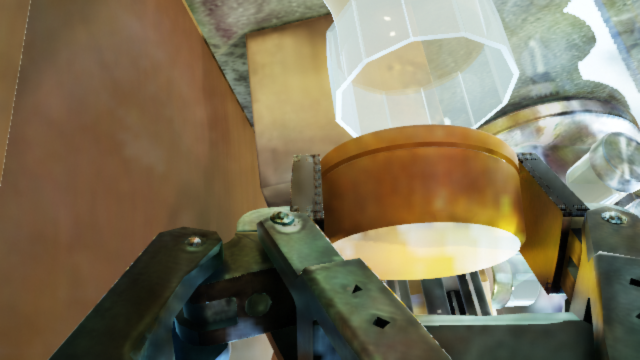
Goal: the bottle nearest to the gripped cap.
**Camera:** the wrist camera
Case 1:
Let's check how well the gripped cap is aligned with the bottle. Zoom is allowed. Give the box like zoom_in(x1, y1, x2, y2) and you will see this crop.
zoom_in(250, 0, 600, 350)
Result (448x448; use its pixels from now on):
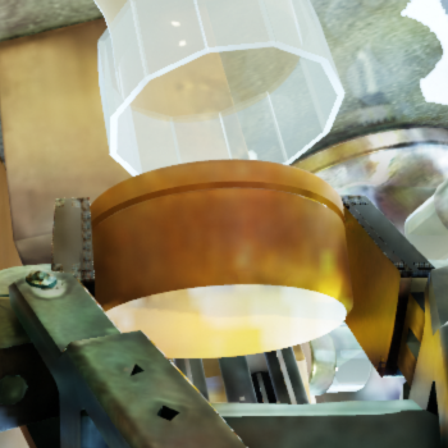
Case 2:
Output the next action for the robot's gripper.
Swing the gripped cap's back end 7° right and 3° closer to the camera, pivoting on its leading end. Shift the gripped cap 7 mm right and 14 mm closer to the camera. Then push it straight on.
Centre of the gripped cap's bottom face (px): (209, 219)
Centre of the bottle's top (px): (224, 125)
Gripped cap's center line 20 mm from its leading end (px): (216, 309)
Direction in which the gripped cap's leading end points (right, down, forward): [-0.01, -0.91, 0.42]
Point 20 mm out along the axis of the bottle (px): (245, 209)
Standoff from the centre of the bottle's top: 12 mm
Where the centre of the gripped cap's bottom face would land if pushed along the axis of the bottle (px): (197, 170)
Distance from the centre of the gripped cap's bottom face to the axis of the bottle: 16 mm
